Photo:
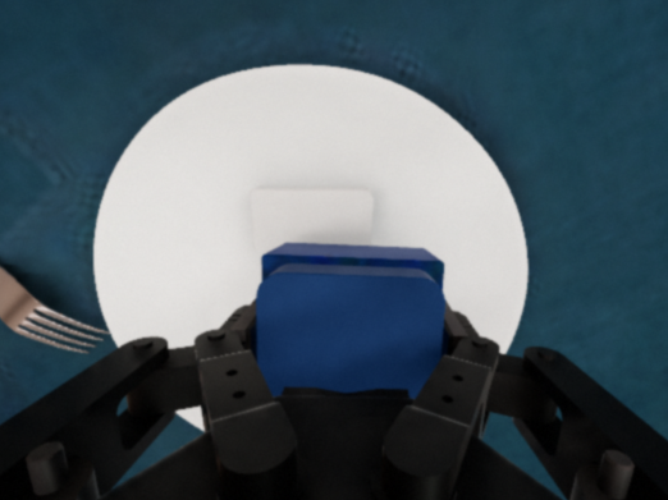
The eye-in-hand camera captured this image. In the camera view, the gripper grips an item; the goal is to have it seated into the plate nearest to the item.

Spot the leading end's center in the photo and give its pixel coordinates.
(353, 313)
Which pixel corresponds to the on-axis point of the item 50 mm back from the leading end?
(349, 359)
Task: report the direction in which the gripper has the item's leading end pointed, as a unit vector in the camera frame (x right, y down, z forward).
[-0.03, -0.18, 0.98]
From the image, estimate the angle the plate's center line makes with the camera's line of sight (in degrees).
27°
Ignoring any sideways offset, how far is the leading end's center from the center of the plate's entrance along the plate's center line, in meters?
0.0066 m
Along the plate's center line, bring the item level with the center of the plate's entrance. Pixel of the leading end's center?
(353, 306)
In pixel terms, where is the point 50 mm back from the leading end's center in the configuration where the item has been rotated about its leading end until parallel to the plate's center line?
(349, 381)
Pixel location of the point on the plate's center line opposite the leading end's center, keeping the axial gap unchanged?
(314, 309)
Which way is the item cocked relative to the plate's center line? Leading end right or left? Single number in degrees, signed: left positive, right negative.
-1
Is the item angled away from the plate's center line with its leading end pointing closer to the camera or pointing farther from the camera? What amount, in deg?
farther, 10°
